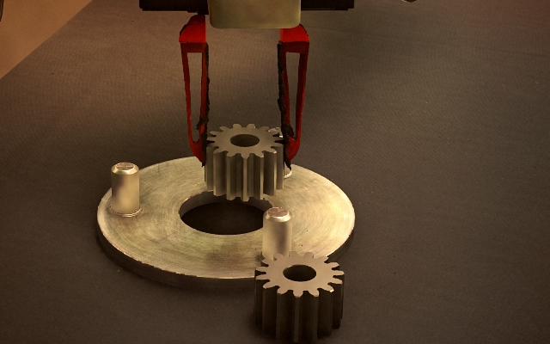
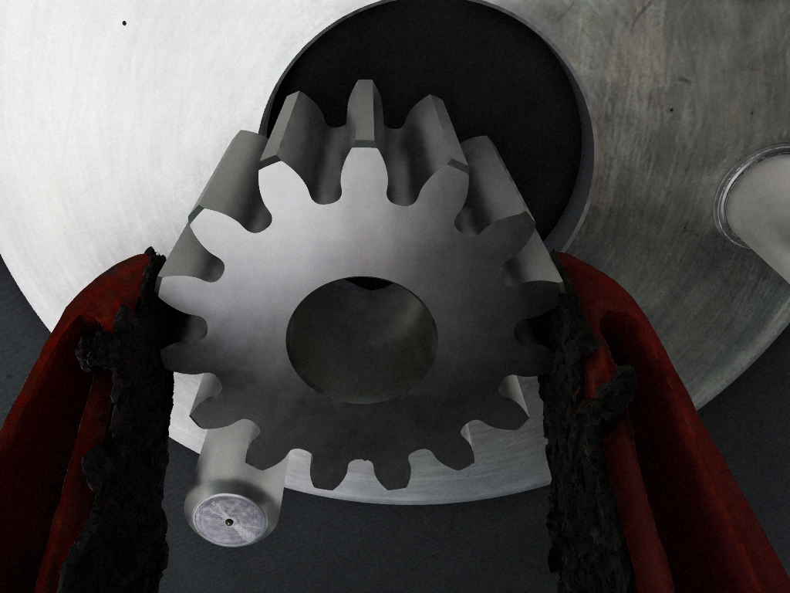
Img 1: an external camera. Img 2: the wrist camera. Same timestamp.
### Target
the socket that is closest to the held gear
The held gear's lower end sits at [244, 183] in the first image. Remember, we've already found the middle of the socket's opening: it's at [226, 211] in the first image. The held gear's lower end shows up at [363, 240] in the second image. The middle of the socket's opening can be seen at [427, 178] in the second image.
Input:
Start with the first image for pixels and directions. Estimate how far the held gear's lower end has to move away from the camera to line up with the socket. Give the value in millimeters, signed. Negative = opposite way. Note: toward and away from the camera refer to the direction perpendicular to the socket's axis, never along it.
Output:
-4

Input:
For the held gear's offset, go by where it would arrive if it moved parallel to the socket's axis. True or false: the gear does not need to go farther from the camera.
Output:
True
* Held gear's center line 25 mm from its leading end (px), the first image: [244, 140]
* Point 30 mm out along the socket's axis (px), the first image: [227, 160]
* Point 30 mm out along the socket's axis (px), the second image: [444, 268]
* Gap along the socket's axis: 15 mm
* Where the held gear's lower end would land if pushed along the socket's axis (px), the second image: [365, 198]
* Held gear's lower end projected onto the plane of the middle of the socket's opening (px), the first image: [243, 208]

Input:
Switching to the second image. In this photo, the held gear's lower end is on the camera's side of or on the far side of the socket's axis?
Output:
Far side

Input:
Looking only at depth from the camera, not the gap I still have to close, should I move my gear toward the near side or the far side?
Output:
Toward the near side.
